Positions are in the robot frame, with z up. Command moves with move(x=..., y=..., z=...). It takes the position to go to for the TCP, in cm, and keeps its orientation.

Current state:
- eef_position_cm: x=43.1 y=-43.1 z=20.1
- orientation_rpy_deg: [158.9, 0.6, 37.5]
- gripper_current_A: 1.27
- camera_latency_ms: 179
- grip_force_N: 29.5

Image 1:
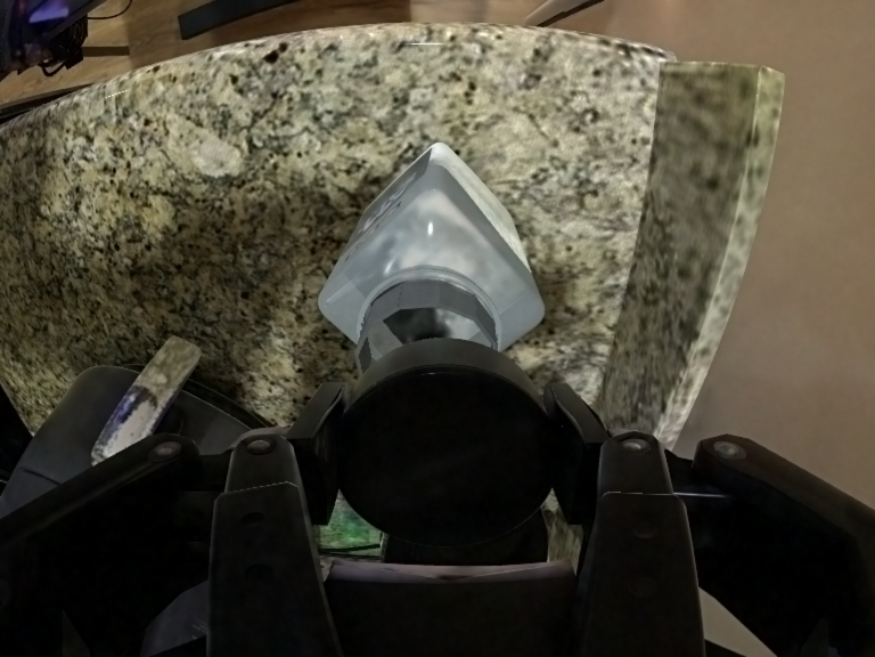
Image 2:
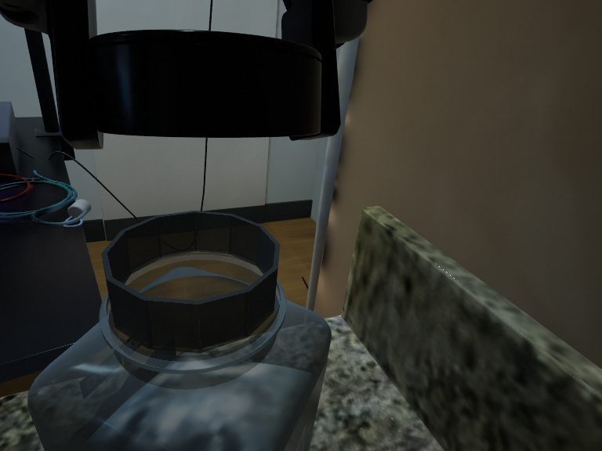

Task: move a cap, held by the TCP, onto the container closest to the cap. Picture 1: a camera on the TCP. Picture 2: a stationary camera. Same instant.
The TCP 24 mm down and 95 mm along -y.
move(x=43.1, y=-52.6, z=17.7)

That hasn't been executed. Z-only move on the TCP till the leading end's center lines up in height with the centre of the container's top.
move(x=43.1, y=-43.1, z=16.8)

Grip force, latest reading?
29.5 N
